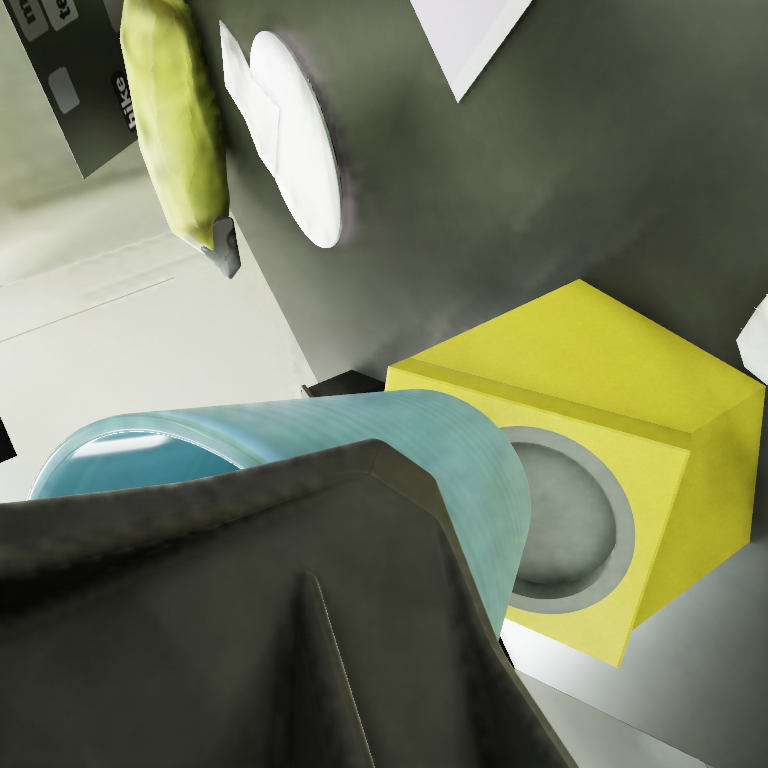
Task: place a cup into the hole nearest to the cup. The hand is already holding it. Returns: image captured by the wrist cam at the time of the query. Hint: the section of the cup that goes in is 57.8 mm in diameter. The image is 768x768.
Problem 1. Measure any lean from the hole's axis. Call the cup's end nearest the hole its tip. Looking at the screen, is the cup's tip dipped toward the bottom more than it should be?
Yes
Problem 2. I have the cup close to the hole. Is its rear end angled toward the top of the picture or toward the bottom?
Top
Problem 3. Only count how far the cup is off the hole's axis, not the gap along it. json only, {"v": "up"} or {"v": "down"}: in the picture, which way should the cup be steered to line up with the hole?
{"v": "down"}
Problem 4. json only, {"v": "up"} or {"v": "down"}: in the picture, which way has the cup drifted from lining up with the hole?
{"v": "up"}
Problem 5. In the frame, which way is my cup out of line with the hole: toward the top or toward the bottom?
top
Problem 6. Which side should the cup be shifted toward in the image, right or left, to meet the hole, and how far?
Right, 13.7 mm
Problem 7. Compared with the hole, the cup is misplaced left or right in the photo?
Left
